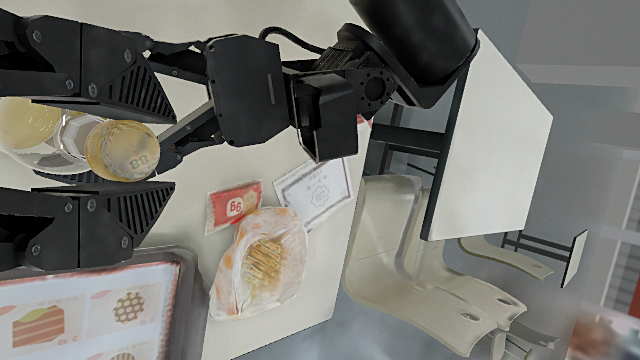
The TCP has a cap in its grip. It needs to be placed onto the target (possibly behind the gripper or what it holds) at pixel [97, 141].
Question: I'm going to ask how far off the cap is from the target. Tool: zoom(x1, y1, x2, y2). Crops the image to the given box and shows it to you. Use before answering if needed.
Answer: zoom(20, 70, 150, 200)
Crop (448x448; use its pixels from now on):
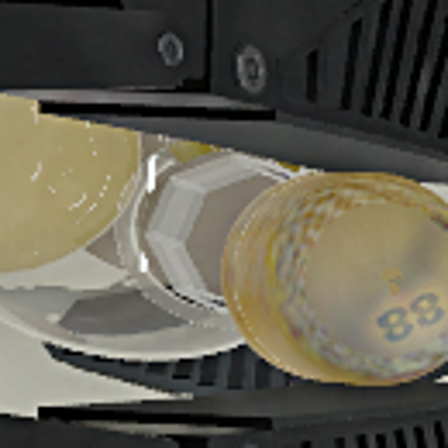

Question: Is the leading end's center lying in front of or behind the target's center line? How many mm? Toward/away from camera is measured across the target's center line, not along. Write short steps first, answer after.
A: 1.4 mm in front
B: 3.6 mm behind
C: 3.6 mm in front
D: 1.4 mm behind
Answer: Leading end at (333, 277), target at (266, 245)
Gap along the axis ≈ 17.5 mm
Pushed straight on, it lands at (286, 261)
Its miss has a component of 24.6 px away from the viewer
Scale that way ≈ 6.89 px/mm
Offset = 24.6 / 6.89 = 3.6 mm
So: B

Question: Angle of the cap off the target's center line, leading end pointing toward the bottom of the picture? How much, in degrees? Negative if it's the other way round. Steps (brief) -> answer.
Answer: Leading end at (333, 277)
10 mm back along its center line: (365, 279)
If it were straight, that would be at (362, 287)
The difference has a component of 8.8 px toward the top of the picture
At about 6.99 px/mm, that's 8.8 / 6.99 = 1.3 mm
Its rear end leans asin(1.3 / 10) = 7° that way, so its leading end points toward the bottom of the picture
So: 7

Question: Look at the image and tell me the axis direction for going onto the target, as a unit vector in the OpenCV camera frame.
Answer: [-0.75, -0.19, 0.63]

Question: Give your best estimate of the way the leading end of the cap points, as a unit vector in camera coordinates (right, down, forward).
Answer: [-0.78, -0.07, 0.62]

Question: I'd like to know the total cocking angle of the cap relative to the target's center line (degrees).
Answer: 7
